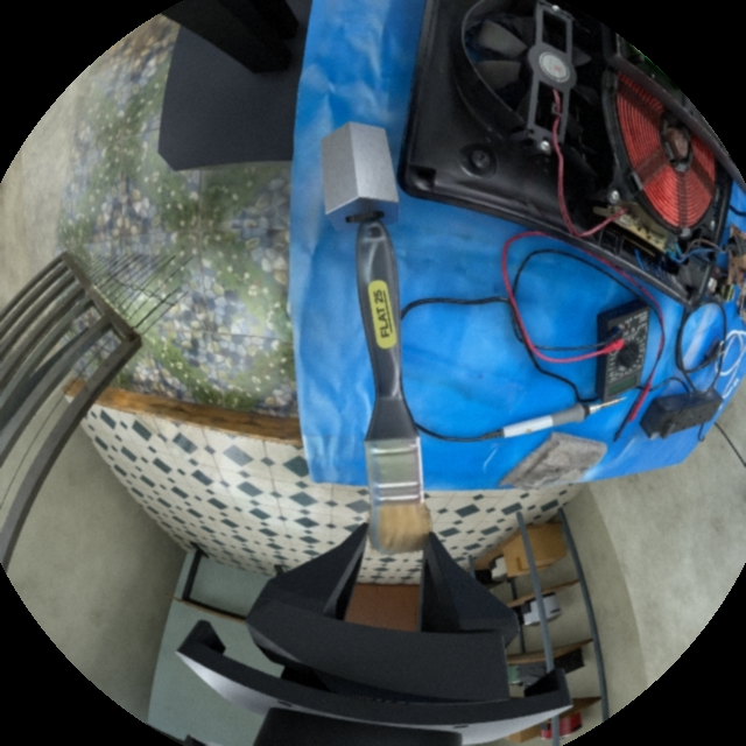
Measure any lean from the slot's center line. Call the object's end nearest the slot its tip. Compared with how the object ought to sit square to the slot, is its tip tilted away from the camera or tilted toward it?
Away from the camera

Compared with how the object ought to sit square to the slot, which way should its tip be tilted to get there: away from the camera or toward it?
Toward it

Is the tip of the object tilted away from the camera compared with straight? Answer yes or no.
yes

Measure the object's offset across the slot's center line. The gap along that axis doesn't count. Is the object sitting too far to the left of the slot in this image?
No
